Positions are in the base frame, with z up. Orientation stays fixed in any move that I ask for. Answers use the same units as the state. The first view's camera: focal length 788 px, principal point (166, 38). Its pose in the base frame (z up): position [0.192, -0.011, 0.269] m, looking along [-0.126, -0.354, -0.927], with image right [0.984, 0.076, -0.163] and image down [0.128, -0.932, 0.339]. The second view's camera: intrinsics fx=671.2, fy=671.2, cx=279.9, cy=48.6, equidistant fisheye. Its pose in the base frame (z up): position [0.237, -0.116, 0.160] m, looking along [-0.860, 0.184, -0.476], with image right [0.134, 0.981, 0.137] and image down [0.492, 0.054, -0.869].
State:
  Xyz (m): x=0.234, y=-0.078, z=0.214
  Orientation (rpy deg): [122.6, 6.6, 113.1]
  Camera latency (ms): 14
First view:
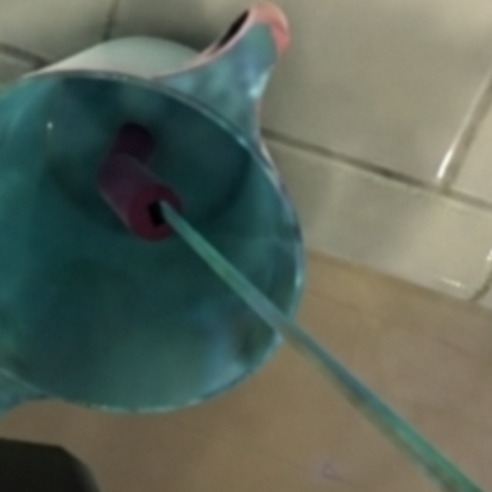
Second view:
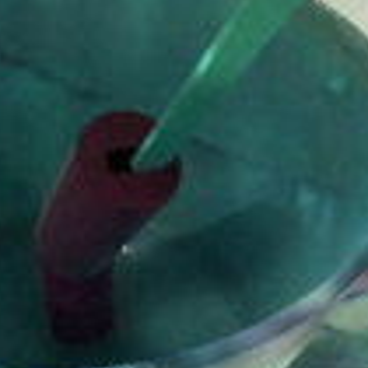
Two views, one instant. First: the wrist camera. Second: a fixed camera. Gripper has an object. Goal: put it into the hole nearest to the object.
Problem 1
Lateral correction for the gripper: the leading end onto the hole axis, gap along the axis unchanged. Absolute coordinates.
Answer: x=0.233, y=-0.080, z=0.215
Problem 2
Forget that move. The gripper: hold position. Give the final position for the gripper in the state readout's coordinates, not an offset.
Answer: x=0.234, y=-0.078, z=0.214
